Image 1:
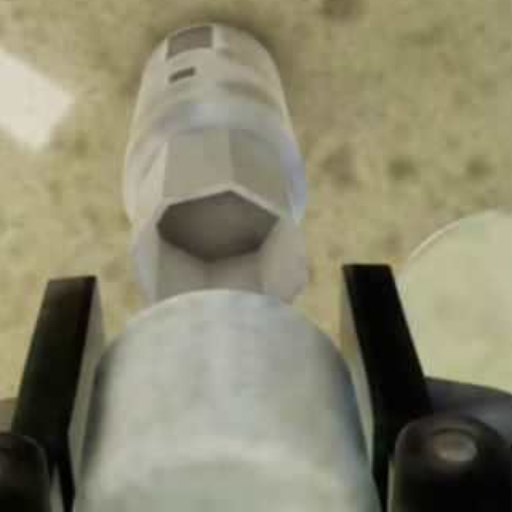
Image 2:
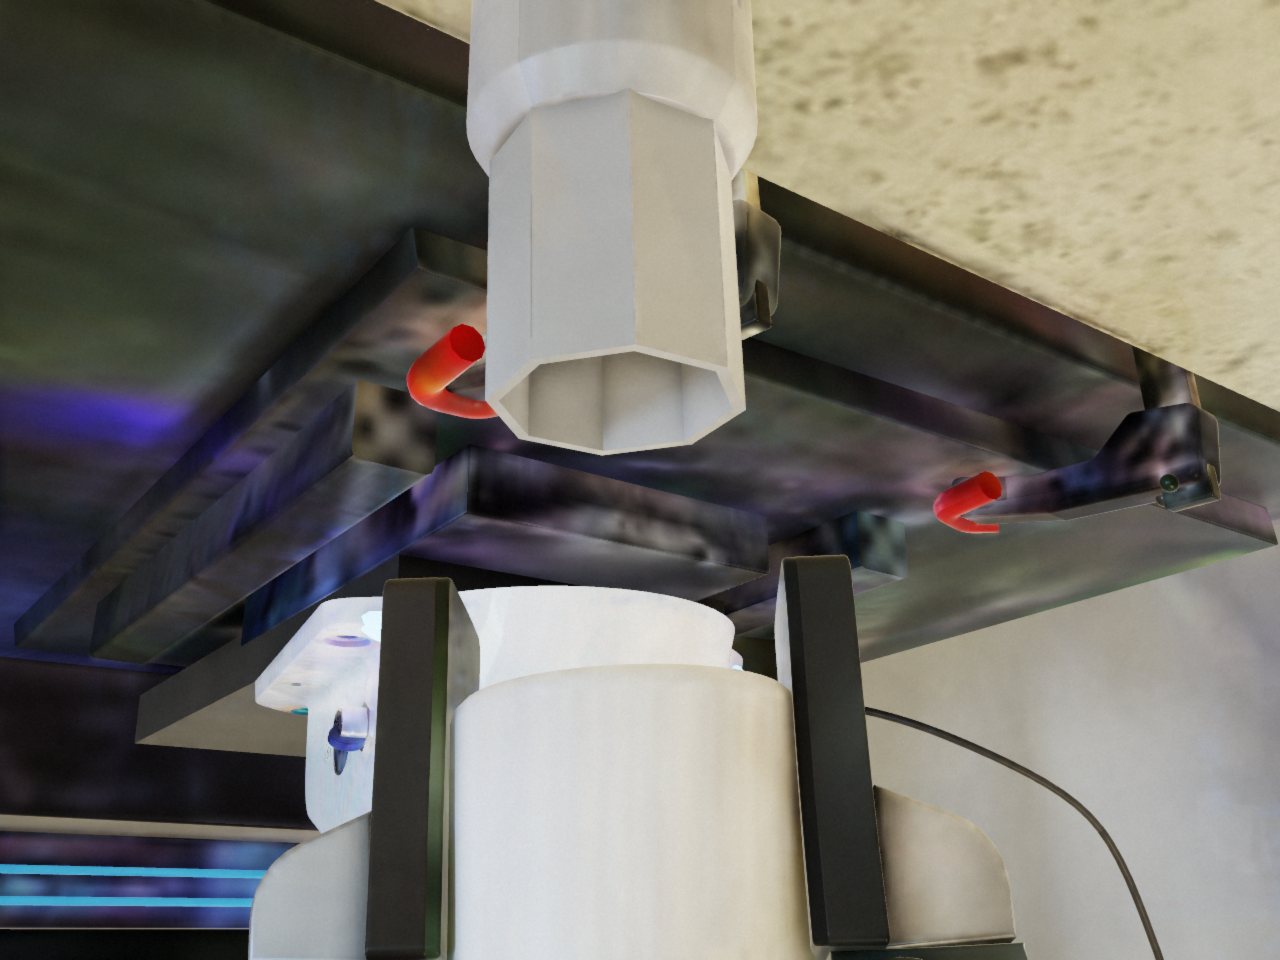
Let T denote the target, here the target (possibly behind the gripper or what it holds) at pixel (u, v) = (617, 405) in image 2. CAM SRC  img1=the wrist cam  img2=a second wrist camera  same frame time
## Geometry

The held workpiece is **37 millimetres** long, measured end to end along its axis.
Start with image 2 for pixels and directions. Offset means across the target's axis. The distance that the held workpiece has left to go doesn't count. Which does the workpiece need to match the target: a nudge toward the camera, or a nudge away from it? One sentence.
It needs a nudge away from the camera.
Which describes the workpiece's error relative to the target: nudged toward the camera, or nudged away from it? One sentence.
It's nudged toward the camera.
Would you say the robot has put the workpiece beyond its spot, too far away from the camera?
No
